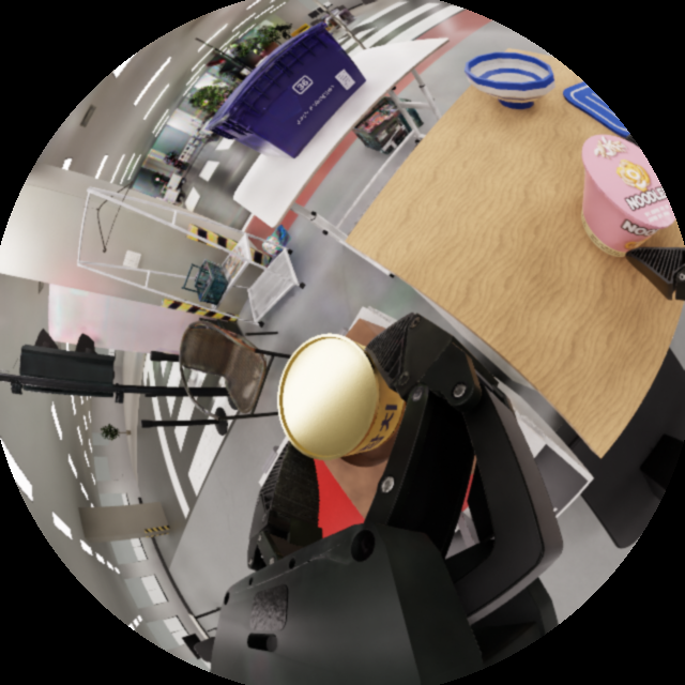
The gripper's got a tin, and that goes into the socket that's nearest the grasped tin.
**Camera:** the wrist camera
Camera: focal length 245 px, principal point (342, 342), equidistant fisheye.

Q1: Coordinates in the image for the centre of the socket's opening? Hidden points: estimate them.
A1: (357, 420)
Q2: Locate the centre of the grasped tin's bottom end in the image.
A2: (356, 399)
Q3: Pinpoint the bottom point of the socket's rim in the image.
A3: (367, 467)
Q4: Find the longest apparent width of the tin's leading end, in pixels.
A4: 103 px
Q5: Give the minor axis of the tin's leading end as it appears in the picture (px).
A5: 88 px
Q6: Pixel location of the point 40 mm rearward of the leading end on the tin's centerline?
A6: (319, 396)
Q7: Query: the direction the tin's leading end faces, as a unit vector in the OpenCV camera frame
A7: [0.58, 0.24, 0.78]
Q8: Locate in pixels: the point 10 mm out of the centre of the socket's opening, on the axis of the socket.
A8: (350, 422)
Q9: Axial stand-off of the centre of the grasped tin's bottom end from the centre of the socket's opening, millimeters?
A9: 11.7 mm
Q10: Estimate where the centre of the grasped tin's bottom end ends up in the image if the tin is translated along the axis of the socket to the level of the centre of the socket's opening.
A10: (364, 398)
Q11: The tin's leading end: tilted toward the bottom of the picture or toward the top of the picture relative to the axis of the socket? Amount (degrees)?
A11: down, 7°
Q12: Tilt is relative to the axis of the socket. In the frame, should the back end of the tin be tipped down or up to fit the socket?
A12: down
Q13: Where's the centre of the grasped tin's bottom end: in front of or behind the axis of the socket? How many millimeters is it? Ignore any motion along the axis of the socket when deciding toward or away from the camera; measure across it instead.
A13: in front, 9.6 mm
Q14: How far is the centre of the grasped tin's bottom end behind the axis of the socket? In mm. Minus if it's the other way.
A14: -9.6
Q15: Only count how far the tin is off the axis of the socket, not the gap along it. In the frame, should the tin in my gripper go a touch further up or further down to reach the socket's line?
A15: down
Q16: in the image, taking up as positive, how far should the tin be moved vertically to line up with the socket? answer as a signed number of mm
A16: -15.1 mm
